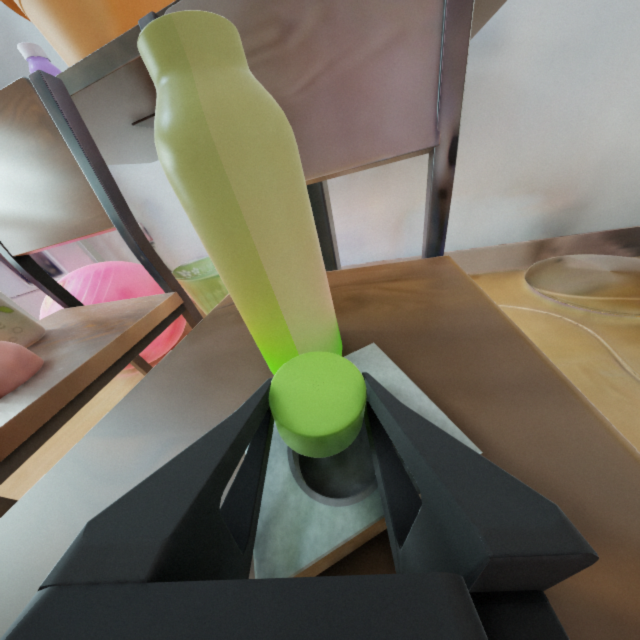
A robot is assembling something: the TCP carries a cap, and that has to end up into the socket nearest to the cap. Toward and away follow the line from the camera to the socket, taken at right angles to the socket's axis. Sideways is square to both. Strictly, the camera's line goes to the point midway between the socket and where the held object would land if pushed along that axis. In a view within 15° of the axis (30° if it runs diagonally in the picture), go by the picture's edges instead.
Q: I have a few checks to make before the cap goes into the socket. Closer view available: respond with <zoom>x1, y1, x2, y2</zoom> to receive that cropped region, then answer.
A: <zoom>230, 340, 450, 560</zoom>
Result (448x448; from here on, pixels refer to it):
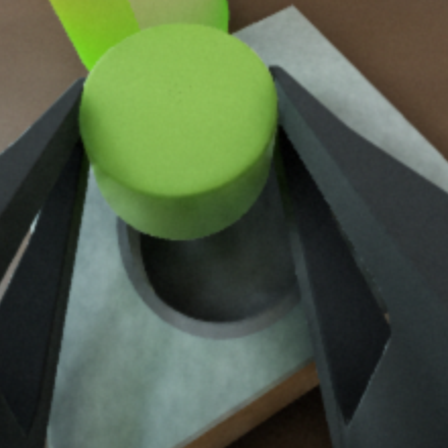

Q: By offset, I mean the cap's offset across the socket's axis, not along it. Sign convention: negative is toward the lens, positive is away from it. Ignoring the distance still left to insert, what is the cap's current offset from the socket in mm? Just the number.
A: 13.9

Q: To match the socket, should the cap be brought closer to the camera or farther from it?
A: Closer

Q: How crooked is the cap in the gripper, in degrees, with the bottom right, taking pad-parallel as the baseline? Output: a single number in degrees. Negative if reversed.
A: +1.8

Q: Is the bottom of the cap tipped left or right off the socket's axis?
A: Left

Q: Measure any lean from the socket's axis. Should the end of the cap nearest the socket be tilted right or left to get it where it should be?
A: right
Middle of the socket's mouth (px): [217, 199]
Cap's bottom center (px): [181, 141]
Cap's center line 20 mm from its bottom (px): [178, 96]
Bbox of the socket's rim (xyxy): [126, 114, 316, 321]
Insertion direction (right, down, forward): [0.21, 0.78, 0.59]
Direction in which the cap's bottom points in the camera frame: [0.04, 0.81, 0.59]
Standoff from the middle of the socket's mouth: 0.92 cm
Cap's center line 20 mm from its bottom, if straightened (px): [164, 98]
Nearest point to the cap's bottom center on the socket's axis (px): [211, 183]
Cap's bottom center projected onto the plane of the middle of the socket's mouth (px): [188, 157]
